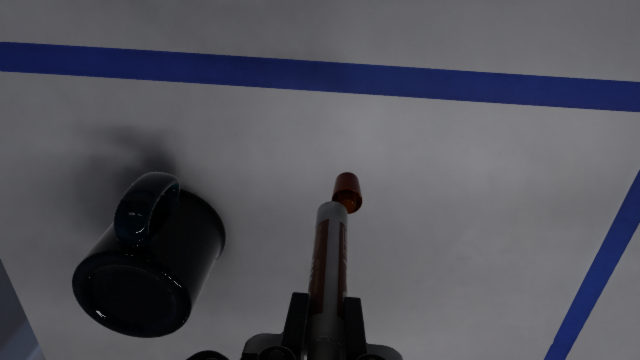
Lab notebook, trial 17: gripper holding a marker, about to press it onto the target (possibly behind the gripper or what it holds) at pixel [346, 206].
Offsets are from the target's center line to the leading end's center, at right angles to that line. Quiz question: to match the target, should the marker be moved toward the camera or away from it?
Toward it

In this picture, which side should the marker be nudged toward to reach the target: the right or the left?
It should be nudged toward the right.

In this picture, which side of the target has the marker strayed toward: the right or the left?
It has strayed toward the left.

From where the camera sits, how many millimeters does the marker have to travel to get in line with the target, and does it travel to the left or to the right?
8 mm, to the right
